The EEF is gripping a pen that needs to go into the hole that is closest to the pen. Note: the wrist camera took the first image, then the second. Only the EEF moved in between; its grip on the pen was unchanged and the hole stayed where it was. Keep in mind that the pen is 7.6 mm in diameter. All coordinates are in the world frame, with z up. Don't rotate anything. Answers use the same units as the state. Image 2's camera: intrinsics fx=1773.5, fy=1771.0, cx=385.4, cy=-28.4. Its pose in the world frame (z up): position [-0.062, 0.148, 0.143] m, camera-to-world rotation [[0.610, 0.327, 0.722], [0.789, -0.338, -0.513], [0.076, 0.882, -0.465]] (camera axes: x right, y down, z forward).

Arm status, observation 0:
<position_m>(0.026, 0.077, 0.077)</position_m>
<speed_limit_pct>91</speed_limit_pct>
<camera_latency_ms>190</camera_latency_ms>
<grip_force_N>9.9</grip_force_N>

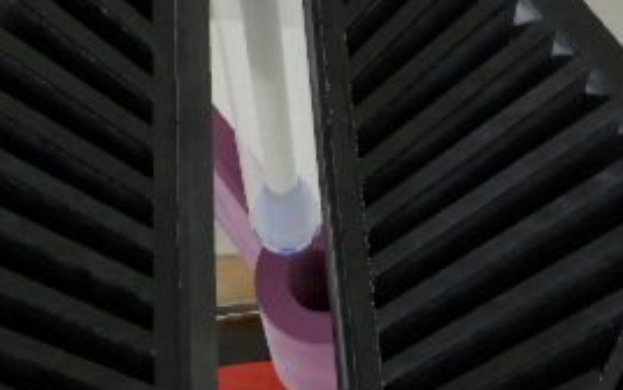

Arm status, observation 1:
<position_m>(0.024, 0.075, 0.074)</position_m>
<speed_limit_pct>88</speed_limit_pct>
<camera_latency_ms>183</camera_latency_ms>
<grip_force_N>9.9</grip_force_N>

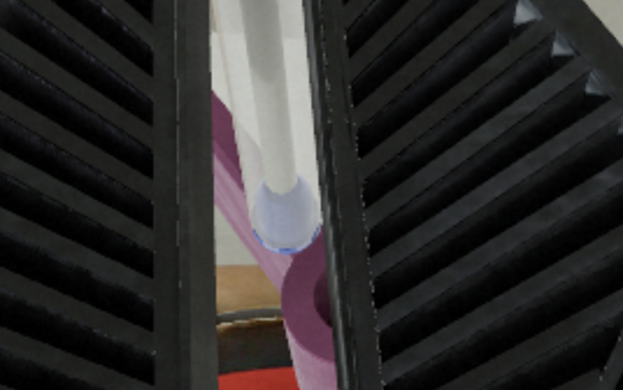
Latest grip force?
9.9 N
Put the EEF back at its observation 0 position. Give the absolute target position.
(0.026, 0.077, 0.077)
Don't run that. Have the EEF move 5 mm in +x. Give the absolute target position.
(0.029, 0.075, 0.074)
